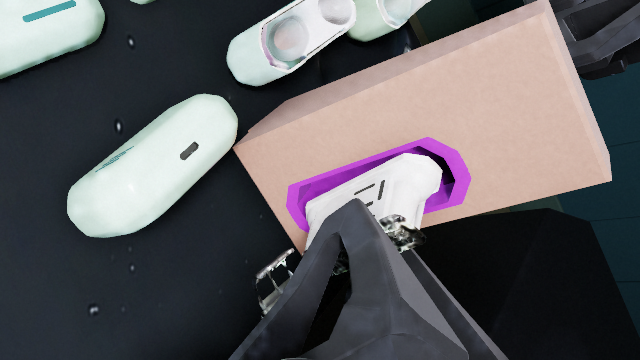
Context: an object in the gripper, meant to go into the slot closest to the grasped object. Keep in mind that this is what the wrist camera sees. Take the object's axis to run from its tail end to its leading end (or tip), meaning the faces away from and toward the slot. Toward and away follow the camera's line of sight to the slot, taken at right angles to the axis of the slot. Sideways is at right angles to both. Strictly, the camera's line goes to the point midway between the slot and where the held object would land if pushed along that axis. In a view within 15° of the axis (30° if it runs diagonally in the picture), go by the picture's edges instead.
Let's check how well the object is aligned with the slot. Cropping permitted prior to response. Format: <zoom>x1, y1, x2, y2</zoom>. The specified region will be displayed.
<zoom>190, 50, 500, 360</zoom>
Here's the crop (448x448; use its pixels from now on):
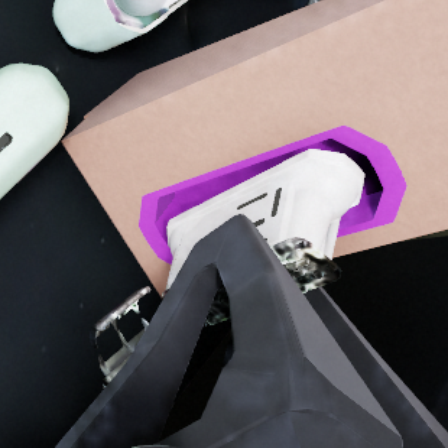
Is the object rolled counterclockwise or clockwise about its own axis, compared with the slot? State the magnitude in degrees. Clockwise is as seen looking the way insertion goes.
Counterclockwise, 10°
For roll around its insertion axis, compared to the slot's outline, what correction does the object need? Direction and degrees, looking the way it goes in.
Clockwise 10°
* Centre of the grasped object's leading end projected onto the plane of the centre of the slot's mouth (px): (264, 198)
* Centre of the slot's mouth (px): (259, 208)
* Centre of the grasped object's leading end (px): (258, 207)
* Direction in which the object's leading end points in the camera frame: [0.23, -0.73, 0.65]
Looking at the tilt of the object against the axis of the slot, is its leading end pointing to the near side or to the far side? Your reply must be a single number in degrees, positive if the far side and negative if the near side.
-12
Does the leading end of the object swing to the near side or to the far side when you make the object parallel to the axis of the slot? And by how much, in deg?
Far side, 12°
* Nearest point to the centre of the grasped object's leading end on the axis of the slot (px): (254, 217)
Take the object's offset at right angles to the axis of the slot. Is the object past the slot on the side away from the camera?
No
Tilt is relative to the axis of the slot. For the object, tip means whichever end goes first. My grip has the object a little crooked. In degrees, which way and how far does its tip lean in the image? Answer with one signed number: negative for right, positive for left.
13°
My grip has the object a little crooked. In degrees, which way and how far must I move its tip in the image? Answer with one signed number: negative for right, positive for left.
-13°
